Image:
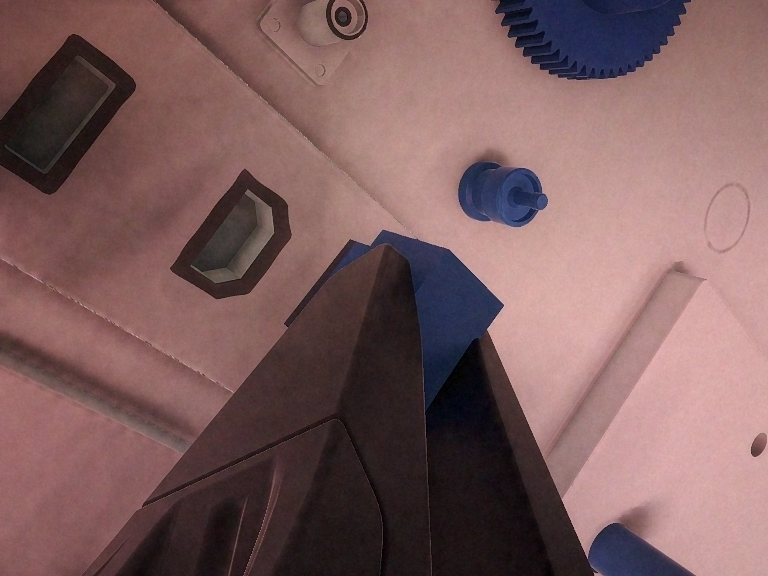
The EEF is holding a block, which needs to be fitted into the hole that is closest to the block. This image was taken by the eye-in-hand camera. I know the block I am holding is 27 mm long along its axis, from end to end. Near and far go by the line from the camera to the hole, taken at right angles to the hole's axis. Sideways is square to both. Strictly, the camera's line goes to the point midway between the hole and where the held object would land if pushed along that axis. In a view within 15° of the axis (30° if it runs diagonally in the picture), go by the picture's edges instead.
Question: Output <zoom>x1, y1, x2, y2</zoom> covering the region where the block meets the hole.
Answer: <zoom>120, 50, 510, 440</zoom>
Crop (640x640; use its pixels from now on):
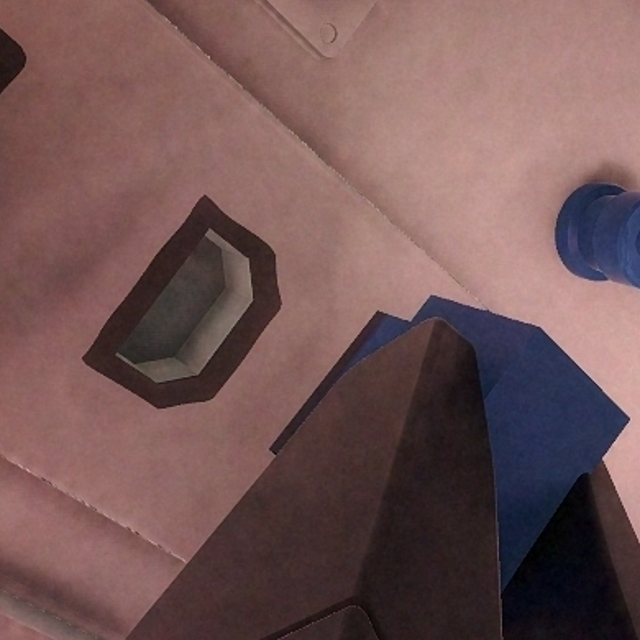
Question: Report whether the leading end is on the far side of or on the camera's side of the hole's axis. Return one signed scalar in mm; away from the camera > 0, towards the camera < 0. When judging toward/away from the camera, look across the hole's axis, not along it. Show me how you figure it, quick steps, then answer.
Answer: Leading end at [352, 403], hole at [196, 315]
Gap along the axis ≈ 33.1 mm
Pushed straight in, it lands at [239, 337]
Its miss has a component of 48.4 px away from the camera
Scale that way ≈ 7.97 px/mm
Offset = 48.4 / 7.97 = 6.1 mm
=> 6.1
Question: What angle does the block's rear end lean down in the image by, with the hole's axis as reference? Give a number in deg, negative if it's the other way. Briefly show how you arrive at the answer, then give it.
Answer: Leading end at [352, 403]
20 mm back along its center line: [458, 459]
If it were straight, that would be at [457, 464]
The difference has a component of 5.0 px up in the image
At about 12.59 px/mm, that's 5.0 / 12.59 = 0.4 mm
Its rear end leans asin(0.4 / 20) = 1° that way, so its leading end points down in the image
=> -1
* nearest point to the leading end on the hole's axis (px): [301, 376]
